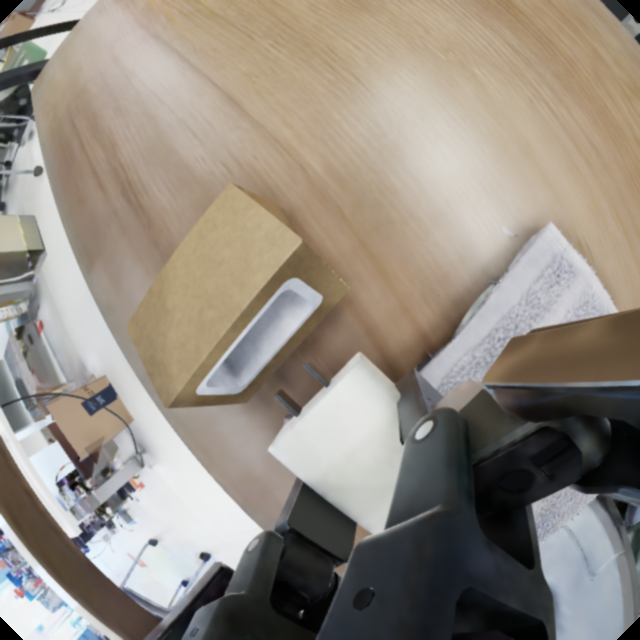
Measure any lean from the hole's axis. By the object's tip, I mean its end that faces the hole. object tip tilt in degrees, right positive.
-6
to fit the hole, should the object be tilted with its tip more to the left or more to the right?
right
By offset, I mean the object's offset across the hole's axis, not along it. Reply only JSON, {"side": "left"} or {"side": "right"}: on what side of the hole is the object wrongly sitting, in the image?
{"side": "right"}
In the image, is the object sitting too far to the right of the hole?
Yes
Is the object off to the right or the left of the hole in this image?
The right
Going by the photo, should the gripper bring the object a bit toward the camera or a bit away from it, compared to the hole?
A bit toward the camera, 1.7 mm.
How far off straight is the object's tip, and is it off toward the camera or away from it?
18°, toward the camera
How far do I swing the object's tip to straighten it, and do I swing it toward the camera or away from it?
18°, away from the camera
